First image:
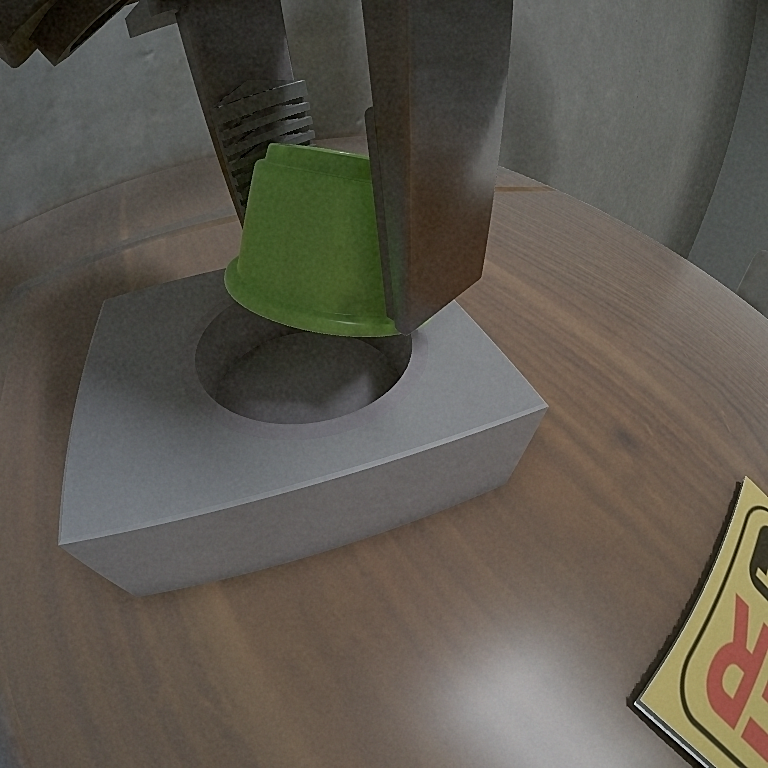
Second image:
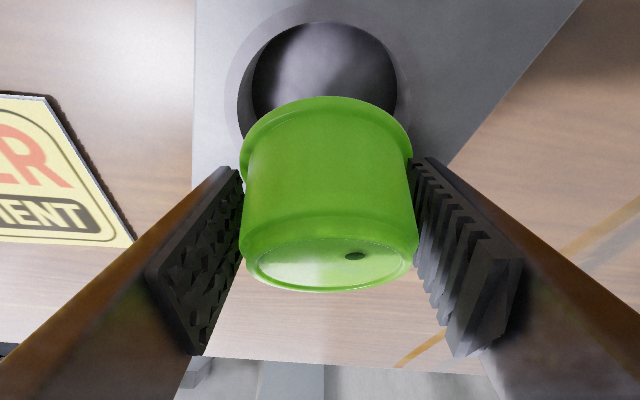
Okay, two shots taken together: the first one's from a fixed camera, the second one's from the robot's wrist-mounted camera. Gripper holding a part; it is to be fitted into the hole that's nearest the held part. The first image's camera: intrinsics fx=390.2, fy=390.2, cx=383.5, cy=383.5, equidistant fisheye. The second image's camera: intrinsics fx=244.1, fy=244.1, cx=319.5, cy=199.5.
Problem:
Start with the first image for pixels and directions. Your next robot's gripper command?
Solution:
Swing the part's rear end 11 degrees left and 9 degrees toward the camera, pivoting on its leading end. Move the part 8 mm left and 6 mm toward the camera. Then slide it straight in.
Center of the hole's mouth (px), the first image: (301, 337)
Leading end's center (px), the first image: (330, 286)
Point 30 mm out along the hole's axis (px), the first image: (292, 219)
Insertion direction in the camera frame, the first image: [-0.06, 0.70, 0.71]
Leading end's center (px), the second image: (325, 170)
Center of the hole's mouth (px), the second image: (323, 126)
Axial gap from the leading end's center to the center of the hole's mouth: 10 mm
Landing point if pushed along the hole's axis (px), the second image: (325, 153)
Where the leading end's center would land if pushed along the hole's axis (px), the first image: (332, 321)
